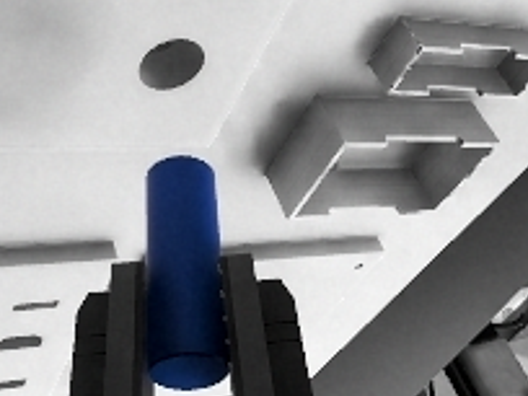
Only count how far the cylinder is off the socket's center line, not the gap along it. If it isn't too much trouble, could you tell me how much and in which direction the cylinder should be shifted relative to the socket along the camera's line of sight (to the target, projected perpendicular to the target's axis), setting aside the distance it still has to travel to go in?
5.1 mm toward the camera
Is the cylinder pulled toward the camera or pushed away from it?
pushed
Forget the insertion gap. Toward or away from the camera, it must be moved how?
Toward the camera
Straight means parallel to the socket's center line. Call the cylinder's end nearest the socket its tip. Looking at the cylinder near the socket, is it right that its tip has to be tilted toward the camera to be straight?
Yes
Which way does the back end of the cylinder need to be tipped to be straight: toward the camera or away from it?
The back end needs to be tipped away from the camera.
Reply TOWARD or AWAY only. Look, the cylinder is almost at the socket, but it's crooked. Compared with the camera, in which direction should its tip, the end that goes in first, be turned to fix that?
TOWARD
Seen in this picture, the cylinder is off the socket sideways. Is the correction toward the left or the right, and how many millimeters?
Toward the right, 8.0 mm
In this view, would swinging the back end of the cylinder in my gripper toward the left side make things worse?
Yes
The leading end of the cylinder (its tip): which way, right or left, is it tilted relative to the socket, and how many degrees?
Right, 14°
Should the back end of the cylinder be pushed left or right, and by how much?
Right, 14°
